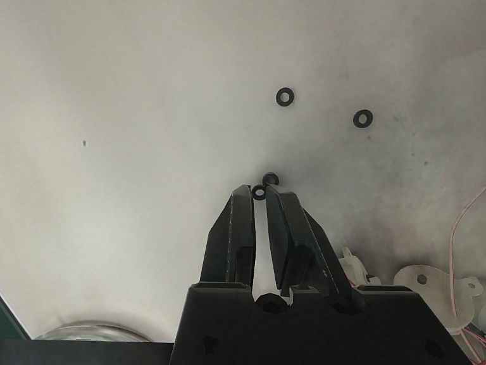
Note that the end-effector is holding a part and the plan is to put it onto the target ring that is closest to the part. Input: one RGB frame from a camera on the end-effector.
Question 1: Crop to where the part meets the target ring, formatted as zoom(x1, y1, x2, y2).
zoom(220, 130, 320, 230)
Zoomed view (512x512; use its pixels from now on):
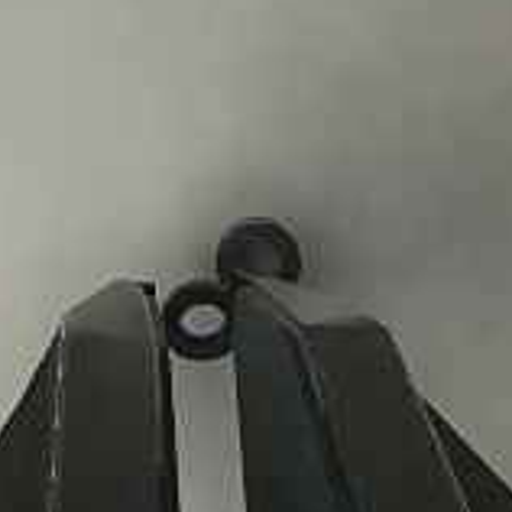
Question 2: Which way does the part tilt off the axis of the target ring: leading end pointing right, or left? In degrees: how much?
Can't tell exactly from this view: probably between 26° left and 13° right. I'd look again from closer, or from another side.
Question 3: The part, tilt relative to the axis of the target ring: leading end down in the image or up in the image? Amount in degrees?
Can't tell exactly from this view: somewhere between 34° up and 6° down. I'd look again from closer, or from another side.
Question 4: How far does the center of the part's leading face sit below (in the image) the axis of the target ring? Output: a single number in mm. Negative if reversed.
+5
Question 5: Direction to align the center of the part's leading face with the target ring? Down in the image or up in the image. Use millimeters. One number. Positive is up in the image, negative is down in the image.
+5
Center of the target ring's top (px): (258,265)
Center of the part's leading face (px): (201,316)
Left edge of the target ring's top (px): (215,264)
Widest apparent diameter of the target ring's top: 86 px
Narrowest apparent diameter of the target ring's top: 83 px
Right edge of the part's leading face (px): (245,315)
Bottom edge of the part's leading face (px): (200,353)
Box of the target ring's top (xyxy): [215, 223, 301, 306]
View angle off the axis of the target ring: 12°
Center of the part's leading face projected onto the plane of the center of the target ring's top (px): (201,310)
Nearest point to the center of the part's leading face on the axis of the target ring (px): (260,269)
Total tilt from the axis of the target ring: 15°
